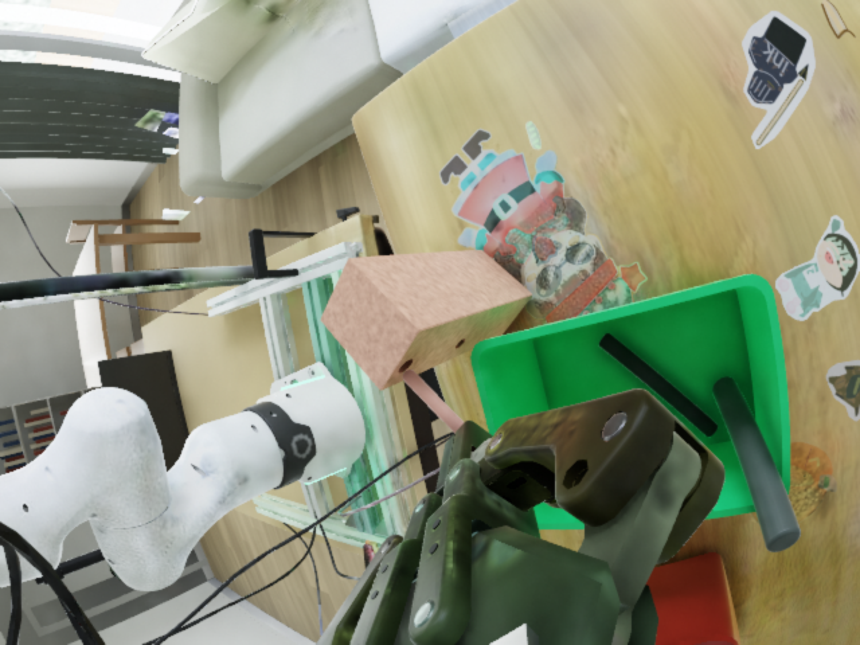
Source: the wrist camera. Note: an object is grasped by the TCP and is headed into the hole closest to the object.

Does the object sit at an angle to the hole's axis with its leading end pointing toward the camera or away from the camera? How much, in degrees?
1° away
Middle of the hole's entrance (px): (405, 366)
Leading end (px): (405, 372)
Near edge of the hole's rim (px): (403, 363)
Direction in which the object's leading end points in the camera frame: [-0.68, -0.65, 0.35]
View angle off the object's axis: 72°
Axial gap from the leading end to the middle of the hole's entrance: 1.5 mm
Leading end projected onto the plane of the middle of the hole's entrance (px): (403, 369)
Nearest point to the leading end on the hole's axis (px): (408, 368)
